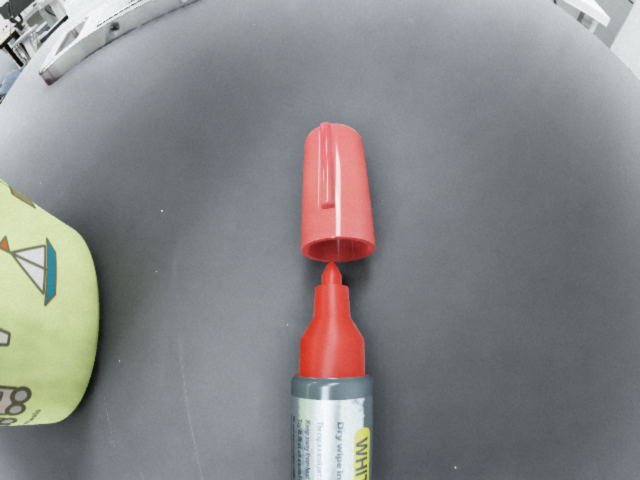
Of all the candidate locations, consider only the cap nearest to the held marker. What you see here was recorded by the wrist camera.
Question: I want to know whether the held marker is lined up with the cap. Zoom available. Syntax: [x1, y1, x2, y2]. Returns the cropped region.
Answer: [260, 210, 470, 420]
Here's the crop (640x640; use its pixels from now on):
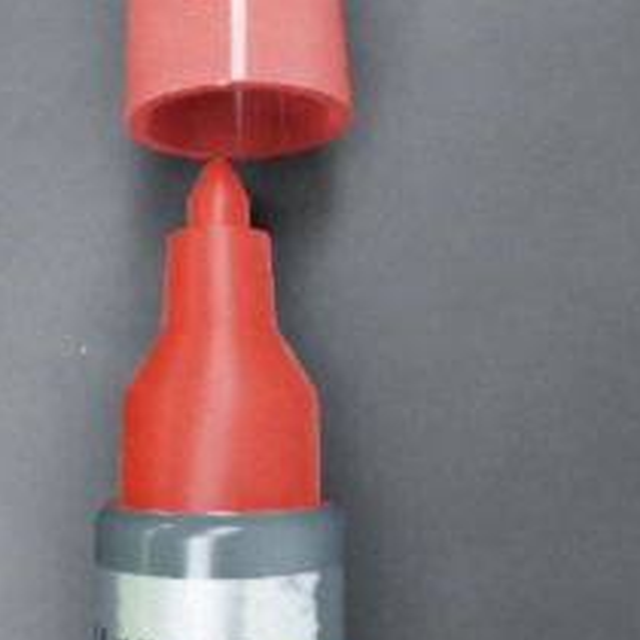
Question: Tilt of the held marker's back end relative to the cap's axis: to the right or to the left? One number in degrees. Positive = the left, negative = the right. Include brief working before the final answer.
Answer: Leading end at (217, 158)
30 mm back along its center line: (219, 553)
If it were straight, that would be at (225, 552)
The difference has a component of 6.1 px to the left
At about 13.96 px/mm, that's 6.1 / 13.96 = 0.4 mm
Its back end leans asin(0.4 / 30) = 1° that way, so its leading end points to the right
Answer: 1
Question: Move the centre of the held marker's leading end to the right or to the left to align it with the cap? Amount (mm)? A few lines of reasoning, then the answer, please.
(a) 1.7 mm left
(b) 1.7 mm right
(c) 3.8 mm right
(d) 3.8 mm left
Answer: Leading end at (217, 158), cap at (238, 126)
Gap along the axis ≈ 2.7 mm
Pushed straight in, it lands at (216, 125)
Its miss has a component of 21.6 px to the left
Scale that way ≈ 12.65 px/mm
Offset = 21.6 / 12.65 = 1.7 mm
Answer: b
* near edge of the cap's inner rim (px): (238, 90)
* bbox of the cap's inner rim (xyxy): [142, 90, 333, 155]
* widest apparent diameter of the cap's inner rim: 191 px
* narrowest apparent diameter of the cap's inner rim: 65 px
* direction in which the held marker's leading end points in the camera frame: [0.00, -0.93, 0.38]
